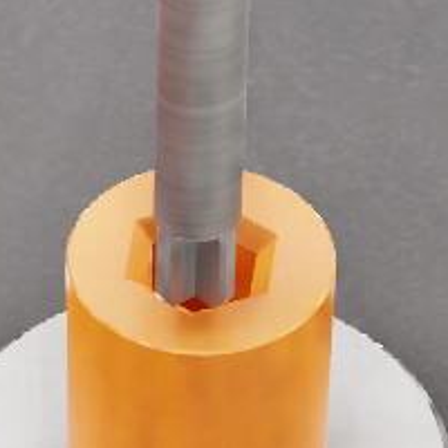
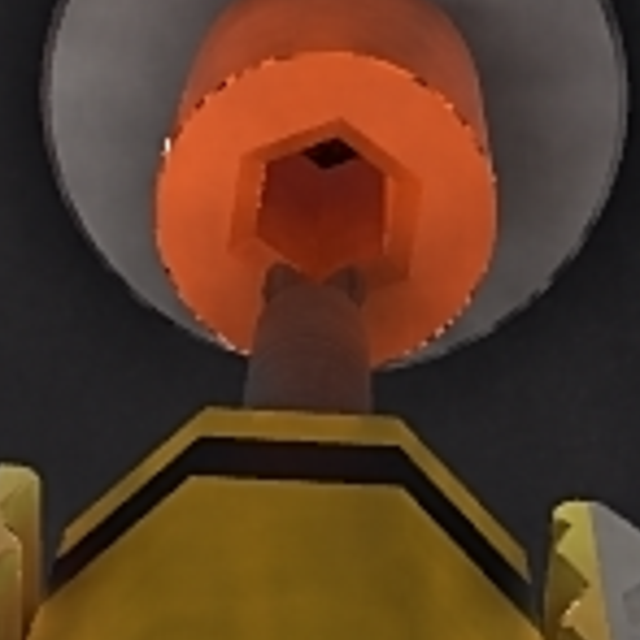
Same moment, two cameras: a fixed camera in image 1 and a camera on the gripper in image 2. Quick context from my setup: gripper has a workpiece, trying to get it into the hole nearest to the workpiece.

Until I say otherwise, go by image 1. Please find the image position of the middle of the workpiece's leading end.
(194, 290)
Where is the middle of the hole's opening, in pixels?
(201, 256)
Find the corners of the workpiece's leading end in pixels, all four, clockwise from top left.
(159, 265), (232, 268), (230, 314), (156, 311)
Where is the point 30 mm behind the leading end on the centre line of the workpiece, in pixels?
(202, 53)
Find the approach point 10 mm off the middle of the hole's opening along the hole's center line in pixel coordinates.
(202, 186)
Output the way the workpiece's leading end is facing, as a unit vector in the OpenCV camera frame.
[-0.03, 0.79, 0.61]
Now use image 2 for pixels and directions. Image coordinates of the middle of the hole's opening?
(325, 217)
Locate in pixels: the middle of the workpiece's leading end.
(314, 305)
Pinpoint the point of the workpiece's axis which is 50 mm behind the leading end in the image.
(298, 524)
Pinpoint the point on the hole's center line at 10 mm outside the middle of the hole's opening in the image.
(321, 259)
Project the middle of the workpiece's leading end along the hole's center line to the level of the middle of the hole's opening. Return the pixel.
(315, 296)
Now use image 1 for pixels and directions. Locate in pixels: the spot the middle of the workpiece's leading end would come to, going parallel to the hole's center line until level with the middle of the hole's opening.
(194, 303)
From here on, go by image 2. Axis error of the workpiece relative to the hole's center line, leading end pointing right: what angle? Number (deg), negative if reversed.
0
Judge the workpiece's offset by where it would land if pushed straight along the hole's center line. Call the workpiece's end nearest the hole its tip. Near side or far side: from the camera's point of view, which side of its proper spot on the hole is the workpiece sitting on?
Far side
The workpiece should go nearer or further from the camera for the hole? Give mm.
Nearer, 7 mm.
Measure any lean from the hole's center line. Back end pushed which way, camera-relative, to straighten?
Away from the camera.
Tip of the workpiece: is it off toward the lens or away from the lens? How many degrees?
Away from the lens, 6°
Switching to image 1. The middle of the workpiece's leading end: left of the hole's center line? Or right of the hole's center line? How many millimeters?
left, 1 mm
